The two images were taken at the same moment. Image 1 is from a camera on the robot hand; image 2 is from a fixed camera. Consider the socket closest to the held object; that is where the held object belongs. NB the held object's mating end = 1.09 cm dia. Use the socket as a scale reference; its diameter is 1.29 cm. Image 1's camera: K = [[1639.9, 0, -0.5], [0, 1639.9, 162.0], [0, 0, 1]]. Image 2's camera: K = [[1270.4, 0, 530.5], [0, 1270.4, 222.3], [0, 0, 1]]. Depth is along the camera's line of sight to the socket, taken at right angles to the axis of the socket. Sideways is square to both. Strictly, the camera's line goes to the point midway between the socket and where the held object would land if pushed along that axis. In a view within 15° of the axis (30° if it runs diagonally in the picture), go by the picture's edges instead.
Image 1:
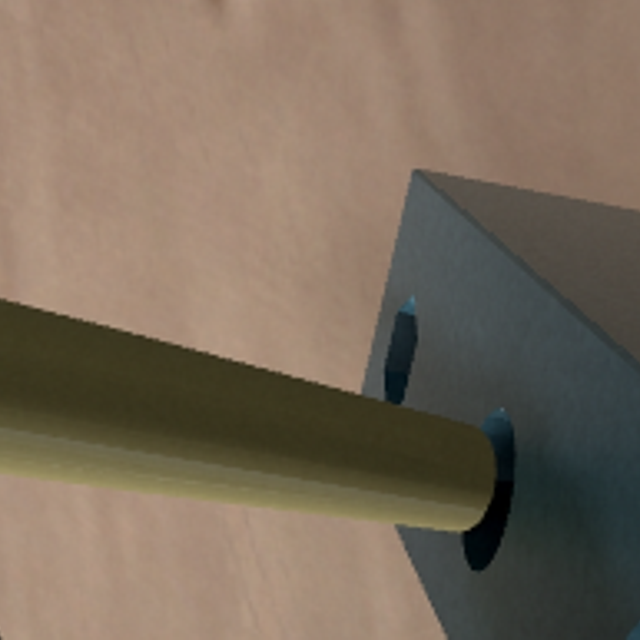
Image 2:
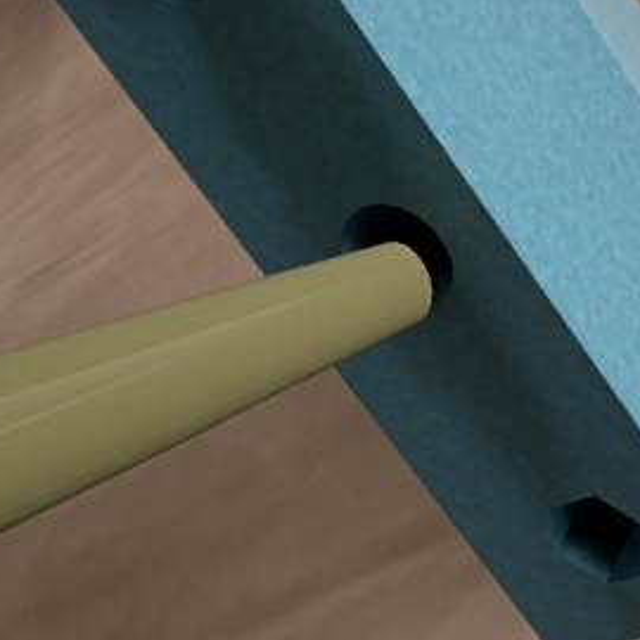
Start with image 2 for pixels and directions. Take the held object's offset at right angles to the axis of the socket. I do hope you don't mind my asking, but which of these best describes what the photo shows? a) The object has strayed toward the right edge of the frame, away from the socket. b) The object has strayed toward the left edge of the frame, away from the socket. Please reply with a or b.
a
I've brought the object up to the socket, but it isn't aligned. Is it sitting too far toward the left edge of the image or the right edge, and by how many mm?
The right edge, 2 mm
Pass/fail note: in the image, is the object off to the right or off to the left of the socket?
Off to the right
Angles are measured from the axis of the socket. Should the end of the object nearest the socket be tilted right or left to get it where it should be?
left
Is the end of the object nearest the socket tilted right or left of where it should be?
right
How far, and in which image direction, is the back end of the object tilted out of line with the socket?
20° to the left
